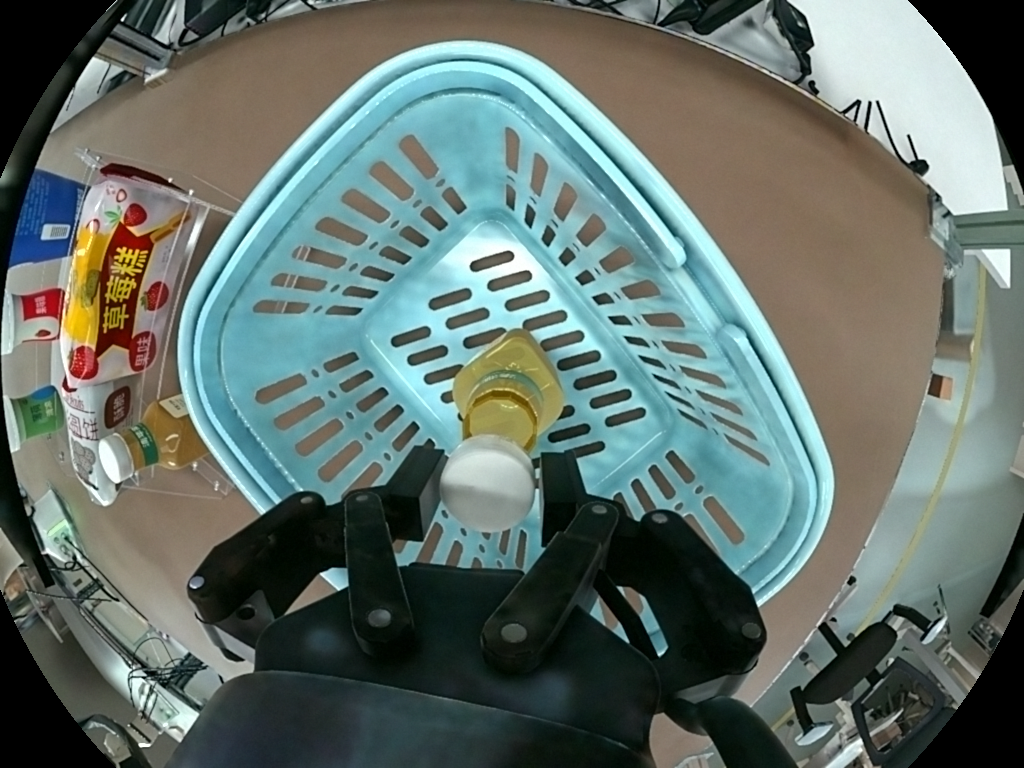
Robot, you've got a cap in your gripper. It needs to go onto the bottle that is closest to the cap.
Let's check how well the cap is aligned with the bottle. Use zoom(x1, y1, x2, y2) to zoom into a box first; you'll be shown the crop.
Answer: zoom(360, 340, 620, 600)
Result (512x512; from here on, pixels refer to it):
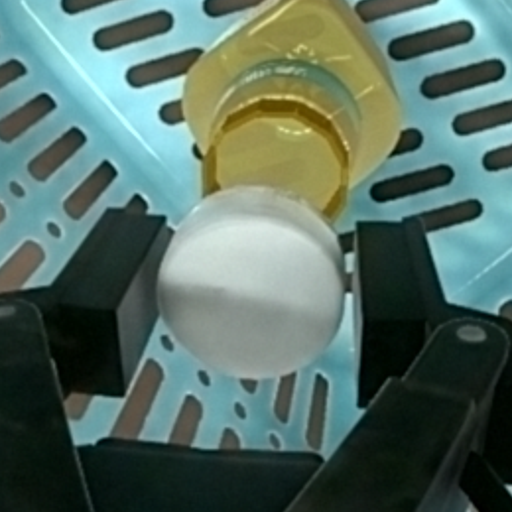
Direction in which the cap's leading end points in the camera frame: [0.04, -0.21, 0.98]
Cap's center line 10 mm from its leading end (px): (252, 287)
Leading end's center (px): (257, 267)
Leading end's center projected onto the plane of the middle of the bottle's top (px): (259, 257)
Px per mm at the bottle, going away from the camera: 4.3
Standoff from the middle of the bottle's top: 5 mm
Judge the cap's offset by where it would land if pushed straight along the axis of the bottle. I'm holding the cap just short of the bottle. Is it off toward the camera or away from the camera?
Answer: It's off away from the camera.
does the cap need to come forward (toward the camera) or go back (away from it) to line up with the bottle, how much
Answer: forward, 18 mm
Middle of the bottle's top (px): (273, 183)
